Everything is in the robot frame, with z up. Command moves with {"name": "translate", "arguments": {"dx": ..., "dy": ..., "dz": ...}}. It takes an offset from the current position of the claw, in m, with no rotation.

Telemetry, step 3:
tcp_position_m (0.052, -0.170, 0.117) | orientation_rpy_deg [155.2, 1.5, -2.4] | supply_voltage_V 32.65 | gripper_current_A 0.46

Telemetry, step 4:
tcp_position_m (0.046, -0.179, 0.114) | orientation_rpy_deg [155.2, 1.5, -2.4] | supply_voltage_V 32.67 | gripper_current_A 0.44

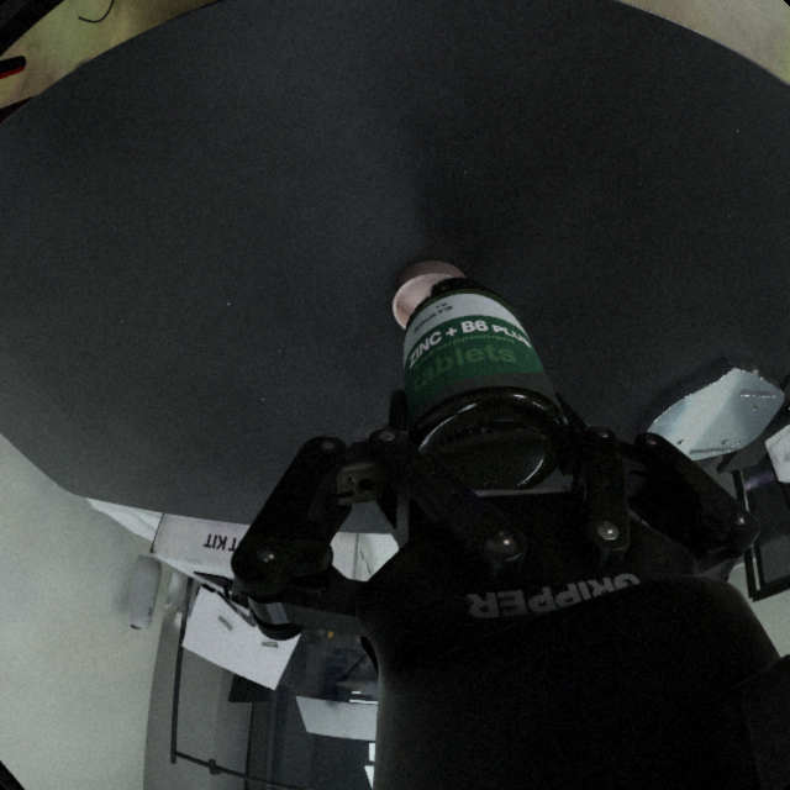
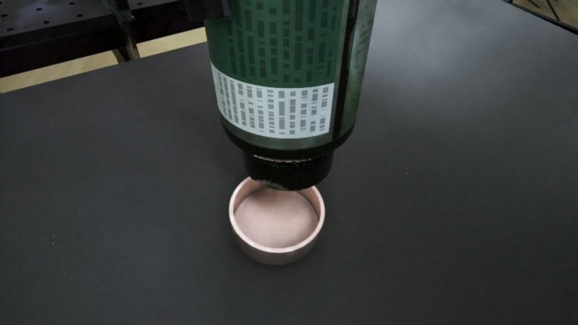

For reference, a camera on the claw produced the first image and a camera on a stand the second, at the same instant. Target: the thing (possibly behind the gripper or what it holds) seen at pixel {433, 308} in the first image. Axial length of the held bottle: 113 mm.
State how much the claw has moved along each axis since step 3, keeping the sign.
(-0.006, -0.009, -0.003)
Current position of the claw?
(0.046, -0.179, 0.114)
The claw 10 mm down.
{"name": "translate", "arguments": {"dx": 0.000, "dy": 0.000, "dz": -0.010}}
